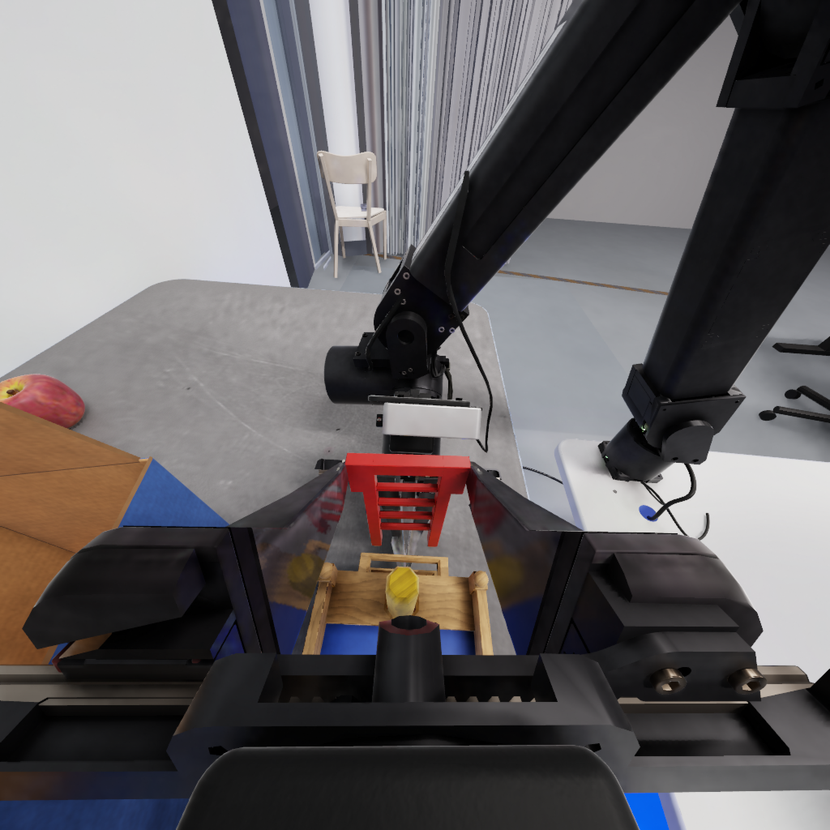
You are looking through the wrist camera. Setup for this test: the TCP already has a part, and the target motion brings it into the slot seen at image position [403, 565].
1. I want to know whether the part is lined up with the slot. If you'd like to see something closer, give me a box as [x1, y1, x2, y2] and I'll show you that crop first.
[320, 470, 500, 650]
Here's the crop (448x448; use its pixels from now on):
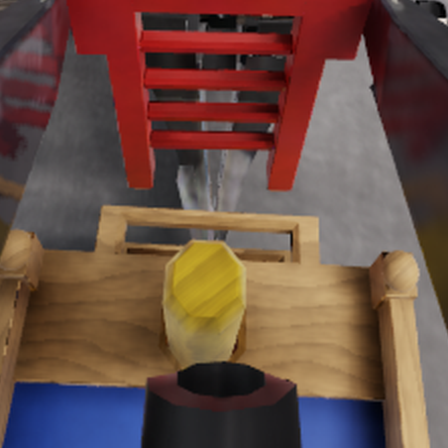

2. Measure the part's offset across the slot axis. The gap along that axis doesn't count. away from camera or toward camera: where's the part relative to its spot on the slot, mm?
away from camera, 13.7 mm

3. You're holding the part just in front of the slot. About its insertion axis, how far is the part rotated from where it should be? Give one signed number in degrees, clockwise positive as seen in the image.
-2°

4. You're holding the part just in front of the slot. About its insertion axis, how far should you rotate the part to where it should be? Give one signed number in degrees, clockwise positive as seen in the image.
+2°

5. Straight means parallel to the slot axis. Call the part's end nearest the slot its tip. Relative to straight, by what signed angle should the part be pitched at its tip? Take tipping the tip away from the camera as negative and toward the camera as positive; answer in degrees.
-3°

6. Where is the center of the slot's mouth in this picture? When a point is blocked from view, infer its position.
(208, 238)

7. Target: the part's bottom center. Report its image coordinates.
(210, 183)

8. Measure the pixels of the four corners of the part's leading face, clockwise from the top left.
(134, 173), (285, 176), (286, 193), (133, 190)

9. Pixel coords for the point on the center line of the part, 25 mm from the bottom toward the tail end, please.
(211, 146)

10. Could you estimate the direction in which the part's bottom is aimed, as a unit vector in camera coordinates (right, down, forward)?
[-0.04, 0.71, 0.70]

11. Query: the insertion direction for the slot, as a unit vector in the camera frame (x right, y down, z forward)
[-0.05, 0.67, 0.74]

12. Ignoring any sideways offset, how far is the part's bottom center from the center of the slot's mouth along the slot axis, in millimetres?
Unclear from nearly end-on: probably 0 to 21 mm. A look from the side would settle it.

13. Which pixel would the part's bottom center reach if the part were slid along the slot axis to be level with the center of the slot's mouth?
(209, 186)

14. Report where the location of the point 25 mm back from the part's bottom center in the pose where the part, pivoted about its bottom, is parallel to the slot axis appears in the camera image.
(212, 151)
